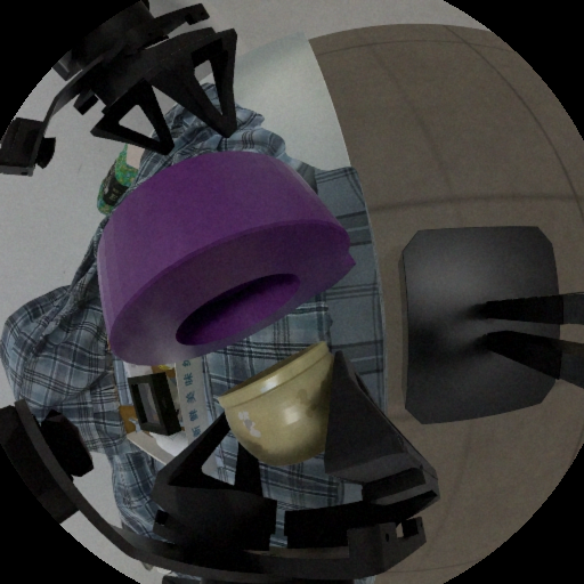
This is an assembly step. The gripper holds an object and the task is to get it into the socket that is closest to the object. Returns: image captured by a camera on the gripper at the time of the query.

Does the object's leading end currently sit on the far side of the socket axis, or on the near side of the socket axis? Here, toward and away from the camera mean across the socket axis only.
Far side
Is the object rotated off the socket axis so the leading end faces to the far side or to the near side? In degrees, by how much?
Near side, 3.9°
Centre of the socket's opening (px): (240, 314)
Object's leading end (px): (270, 369)
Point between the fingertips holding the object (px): (287, 384)
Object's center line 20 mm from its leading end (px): (287, 398)
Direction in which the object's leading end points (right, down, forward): [-0.49, -0.85, 0.20]
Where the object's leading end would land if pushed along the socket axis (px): (243, 318)
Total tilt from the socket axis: 4.0°
